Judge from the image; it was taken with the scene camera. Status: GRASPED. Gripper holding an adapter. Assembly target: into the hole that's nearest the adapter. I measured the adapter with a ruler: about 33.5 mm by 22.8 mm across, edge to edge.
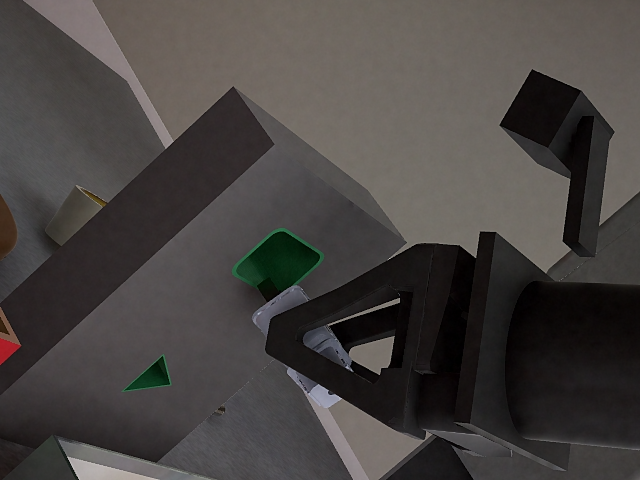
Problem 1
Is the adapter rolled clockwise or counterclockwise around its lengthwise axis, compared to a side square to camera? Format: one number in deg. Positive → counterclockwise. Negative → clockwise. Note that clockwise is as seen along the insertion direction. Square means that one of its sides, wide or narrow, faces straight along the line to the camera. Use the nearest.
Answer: +4
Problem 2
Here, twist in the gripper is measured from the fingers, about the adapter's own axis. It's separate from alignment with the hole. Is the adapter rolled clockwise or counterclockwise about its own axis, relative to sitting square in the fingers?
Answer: clockwise
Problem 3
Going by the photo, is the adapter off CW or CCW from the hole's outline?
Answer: It's off 11° CW.
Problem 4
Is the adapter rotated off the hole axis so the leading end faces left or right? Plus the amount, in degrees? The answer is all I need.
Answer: 0°
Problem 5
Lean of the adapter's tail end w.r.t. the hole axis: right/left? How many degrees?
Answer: 0°
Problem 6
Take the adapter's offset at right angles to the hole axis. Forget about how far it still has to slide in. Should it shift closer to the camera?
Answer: Yes
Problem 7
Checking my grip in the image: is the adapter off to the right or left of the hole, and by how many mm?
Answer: Left, 8.8 mm
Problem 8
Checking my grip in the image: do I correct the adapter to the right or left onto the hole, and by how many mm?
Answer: Right, 8.8 mm
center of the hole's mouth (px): [278, 264]
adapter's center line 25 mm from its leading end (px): [298, 333]
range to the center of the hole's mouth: 56.6 cm
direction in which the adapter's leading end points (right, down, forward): [-0.49, -0.69, 0.54]
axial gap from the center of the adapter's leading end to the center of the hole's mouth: 4.2 mm
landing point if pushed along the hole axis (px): [264, 280]
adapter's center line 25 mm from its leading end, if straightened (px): [297, 332]
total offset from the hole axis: 9.8 mm
